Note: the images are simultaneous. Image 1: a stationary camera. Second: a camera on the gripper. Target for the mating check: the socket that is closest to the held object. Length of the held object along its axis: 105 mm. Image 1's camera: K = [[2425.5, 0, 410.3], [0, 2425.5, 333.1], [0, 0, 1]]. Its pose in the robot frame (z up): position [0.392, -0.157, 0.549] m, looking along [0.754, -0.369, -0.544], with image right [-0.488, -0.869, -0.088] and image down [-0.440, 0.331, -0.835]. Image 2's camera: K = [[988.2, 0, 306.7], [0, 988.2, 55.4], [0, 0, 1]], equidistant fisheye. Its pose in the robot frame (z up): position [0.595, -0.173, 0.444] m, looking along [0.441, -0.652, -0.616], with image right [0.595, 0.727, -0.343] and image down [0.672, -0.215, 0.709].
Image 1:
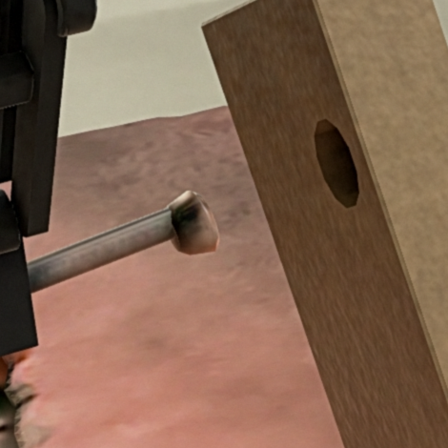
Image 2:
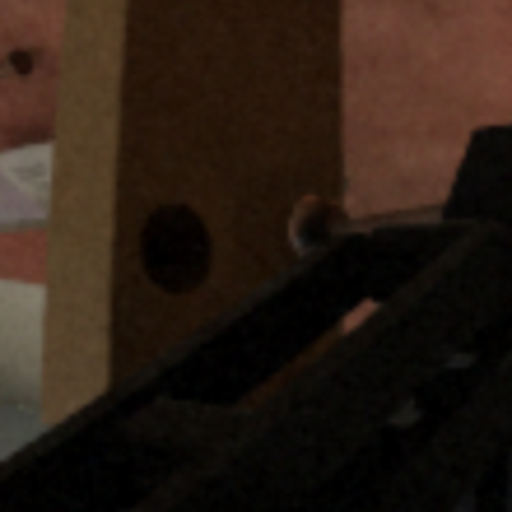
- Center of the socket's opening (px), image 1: [336, 163]
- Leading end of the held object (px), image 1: [208, 218]
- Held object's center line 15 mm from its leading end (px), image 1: [109, 257]
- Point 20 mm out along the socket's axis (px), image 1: [207, 208]
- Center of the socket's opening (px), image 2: [176, 248]
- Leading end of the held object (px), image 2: [306, 232]
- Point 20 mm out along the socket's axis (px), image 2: [277, 236]
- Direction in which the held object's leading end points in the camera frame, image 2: [-0.78, 0.24, 0.59]
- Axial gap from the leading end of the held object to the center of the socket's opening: 17.8 mm
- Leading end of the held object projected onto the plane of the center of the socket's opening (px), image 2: [217, 244]
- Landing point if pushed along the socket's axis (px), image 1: [321, 179]
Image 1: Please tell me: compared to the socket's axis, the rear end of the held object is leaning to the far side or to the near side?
Far side
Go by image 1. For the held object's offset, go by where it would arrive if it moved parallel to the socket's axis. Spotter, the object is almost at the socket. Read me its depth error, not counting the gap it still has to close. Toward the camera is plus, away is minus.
-7.6 mm
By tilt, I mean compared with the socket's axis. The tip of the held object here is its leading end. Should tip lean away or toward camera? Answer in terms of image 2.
away
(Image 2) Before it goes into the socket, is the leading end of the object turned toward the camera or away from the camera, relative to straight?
toward
